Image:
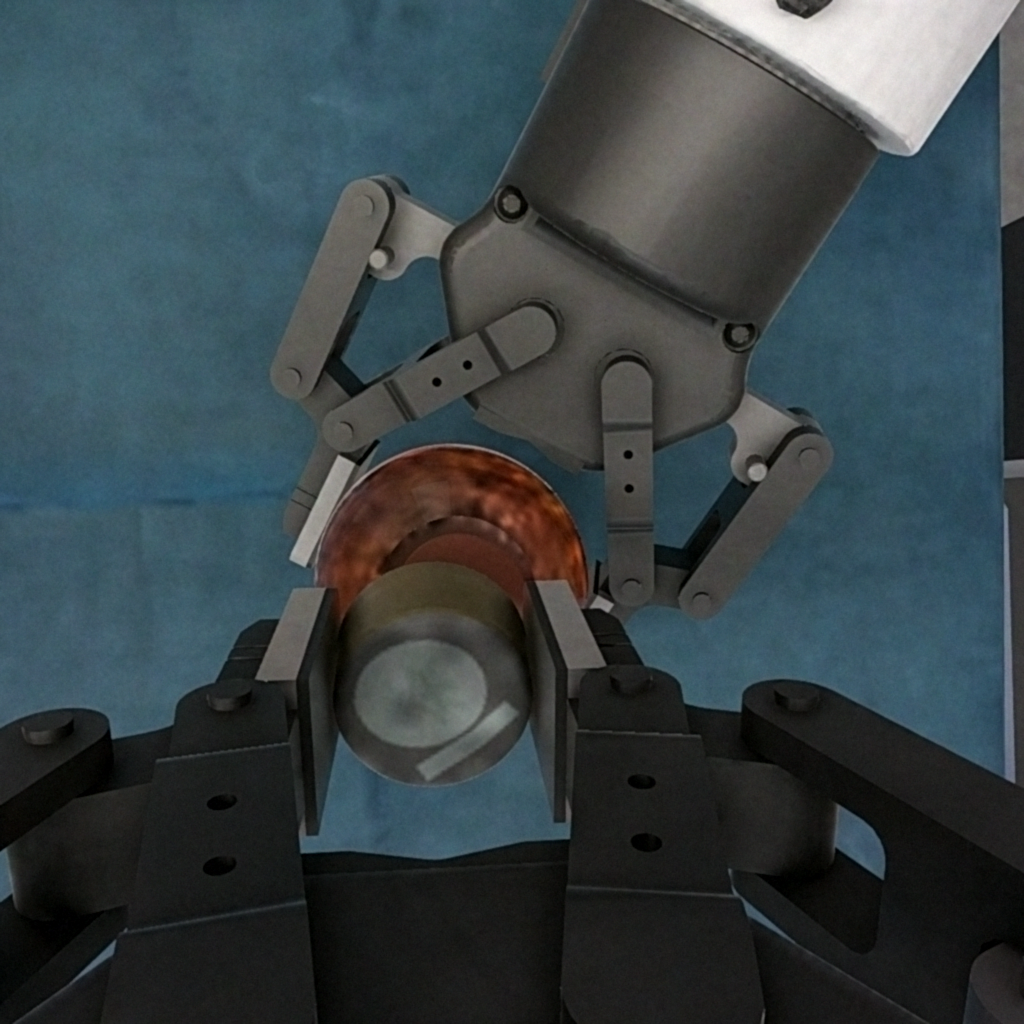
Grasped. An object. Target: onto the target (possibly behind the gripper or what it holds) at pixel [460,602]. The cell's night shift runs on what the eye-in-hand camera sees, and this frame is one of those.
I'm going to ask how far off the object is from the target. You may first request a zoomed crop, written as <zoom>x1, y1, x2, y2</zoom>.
<zoom>280, 440, 620, 780</zoom>
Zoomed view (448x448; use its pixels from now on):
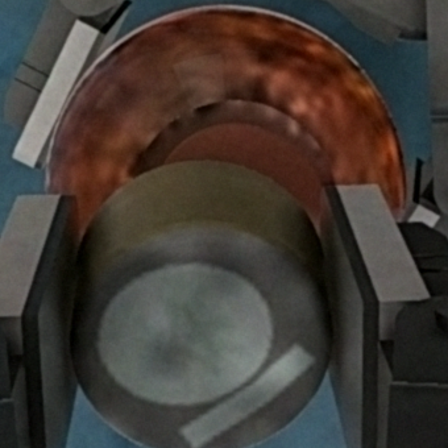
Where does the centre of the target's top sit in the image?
(237, 213)
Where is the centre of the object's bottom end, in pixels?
(201, 276)
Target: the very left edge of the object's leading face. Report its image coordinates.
(74, 278)
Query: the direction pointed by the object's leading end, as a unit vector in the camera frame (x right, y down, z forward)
[-0.09, -0.31, 0.95]
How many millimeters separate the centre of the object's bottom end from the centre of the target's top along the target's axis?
Unclear when looking along the axis: probably 17 to 37 mm. A side view would settle it.
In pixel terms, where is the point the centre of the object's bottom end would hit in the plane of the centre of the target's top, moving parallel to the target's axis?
(199, 253)
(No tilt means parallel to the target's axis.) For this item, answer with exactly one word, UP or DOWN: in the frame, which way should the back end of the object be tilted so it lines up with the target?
UP
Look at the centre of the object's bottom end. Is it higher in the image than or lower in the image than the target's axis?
lower
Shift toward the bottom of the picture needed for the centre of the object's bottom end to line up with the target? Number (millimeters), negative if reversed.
-5.6
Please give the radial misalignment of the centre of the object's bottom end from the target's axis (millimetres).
7.8
